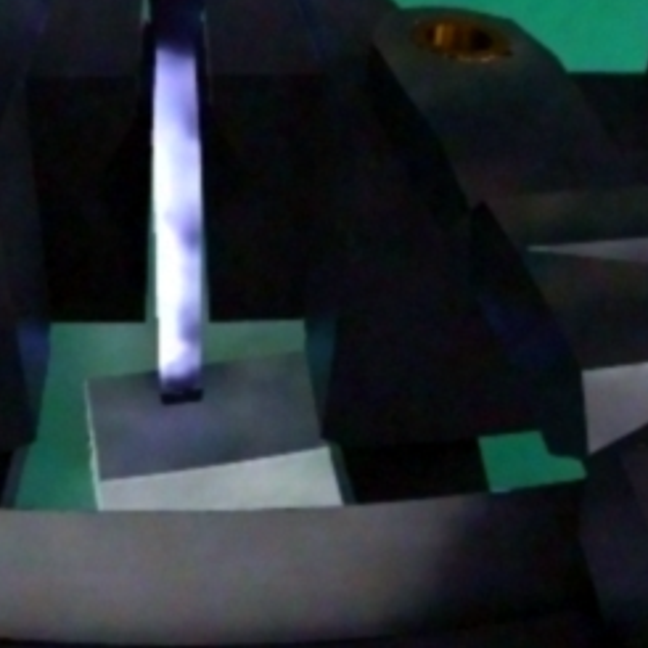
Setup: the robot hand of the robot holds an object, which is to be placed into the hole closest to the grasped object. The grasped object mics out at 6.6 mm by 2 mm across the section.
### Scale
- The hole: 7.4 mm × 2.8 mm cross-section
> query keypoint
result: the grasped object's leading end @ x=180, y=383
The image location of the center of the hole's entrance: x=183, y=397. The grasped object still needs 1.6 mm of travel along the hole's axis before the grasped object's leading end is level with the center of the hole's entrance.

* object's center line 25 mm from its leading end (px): x=178, y=268
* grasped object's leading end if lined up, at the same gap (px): x=183, y=390
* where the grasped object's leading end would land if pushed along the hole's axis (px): x=180, y=389
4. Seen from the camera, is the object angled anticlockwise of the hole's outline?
No
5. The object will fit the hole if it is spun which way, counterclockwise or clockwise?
counterclockwise
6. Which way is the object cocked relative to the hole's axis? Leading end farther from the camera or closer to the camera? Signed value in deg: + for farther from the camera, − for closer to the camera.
0
